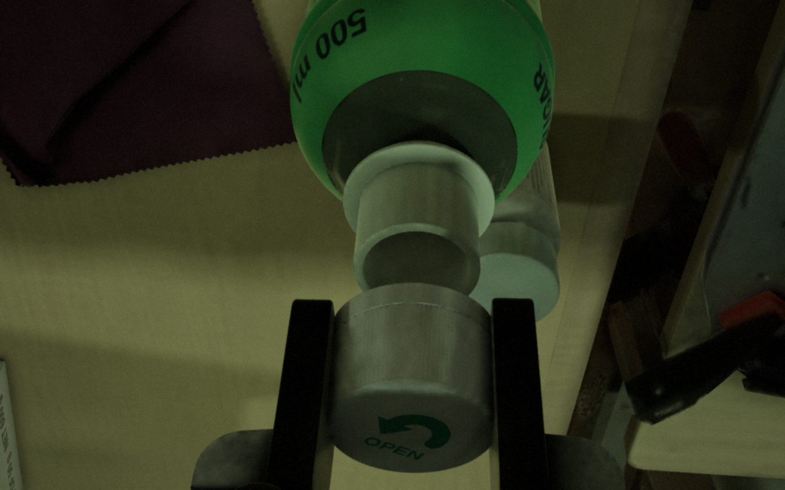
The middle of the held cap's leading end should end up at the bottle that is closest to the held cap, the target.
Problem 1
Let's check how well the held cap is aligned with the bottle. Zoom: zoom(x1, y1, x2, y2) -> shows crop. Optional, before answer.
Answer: zoom(230, 140, 580, 490)
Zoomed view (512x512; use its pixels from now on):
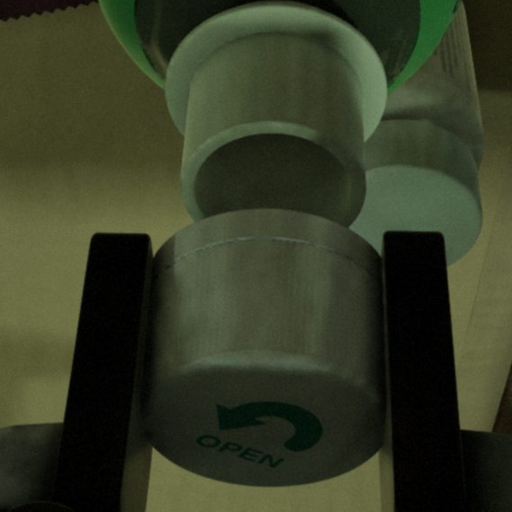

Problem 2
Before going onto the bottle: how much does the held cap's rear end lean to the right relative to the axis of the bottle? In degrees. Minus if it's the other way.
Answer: 0

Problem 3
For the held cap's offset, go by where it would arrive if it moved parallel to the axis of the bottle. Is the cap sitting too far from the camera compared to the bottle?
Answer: Yes

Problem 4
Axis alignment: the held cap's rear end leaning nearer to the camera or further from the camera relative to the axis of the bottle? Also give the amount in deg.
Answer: 4° further

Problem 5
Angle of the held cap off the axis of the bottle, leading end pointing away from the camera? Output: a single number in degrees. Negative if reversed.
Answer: -4

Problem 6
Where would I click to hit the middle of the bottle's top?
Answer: (272, 192)

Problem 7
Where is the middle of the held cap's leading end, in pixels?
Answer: (268, 285)

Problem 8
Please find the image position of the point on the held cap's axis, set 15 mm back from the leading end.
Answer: (265, 386)

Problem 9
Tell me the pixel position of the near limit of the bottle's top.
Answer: (274, 122)

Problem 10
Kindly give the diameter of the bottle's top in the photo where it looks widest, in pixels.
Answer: 188

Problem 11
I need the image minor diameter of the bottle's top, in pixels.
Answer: 133

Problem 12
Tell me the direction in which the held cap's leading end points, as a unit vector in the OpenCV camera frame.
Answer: [0.04, -0.73, 0.68]

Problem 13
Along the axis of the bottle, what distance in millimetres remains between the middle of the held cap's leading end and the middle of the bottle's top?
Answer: 15.0 mm

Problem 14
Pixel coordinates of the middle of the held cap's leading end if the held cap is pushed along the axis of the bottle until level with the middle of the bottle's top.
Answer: (270, 201)
